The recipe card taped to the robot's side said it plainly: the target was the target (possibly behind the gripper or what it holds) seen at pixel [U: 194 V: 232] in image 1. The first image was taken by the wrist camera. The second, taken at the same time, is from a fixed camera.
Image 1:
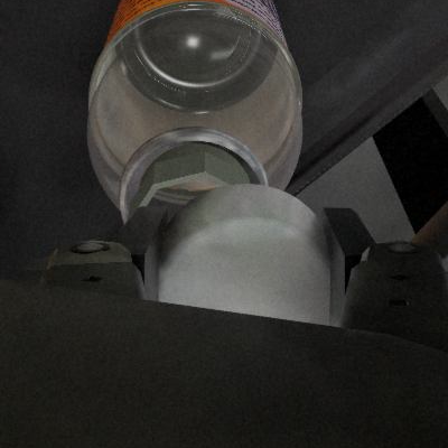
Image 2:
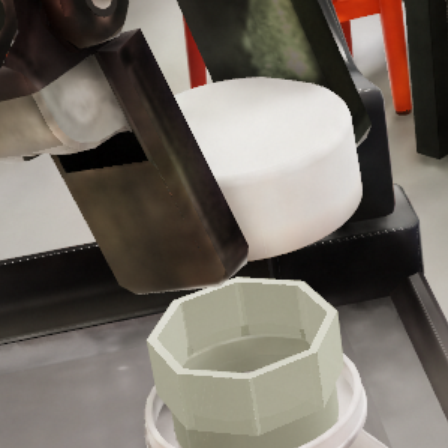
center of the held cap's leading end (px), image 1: (244, 261)
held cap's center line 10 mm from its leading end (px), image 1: (245, 292)
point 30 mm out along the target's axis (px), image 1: (192, 320)
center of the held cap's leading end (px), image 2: (250, 203)
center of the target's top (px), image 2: (242, 325)
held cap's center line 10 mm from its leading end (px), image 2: (240, 146)
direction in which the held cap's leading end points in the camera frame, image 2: [0.10, 0.86, 0.50]
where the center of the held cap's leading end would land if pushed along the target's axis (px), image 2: (263, 289)
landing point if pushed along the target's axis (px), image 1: (241, 221)

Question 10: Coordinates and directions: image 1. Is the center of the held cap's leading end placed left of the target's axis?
no

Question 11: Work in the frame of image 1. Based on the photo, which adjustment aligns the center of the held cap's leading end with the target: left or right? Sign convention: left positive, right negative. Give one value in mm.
10

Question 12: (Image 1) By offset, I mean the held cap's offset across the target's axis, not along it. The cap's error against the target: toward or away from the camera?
Toward

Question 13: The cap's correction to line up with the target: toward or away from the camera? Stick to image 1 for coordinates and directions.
Away
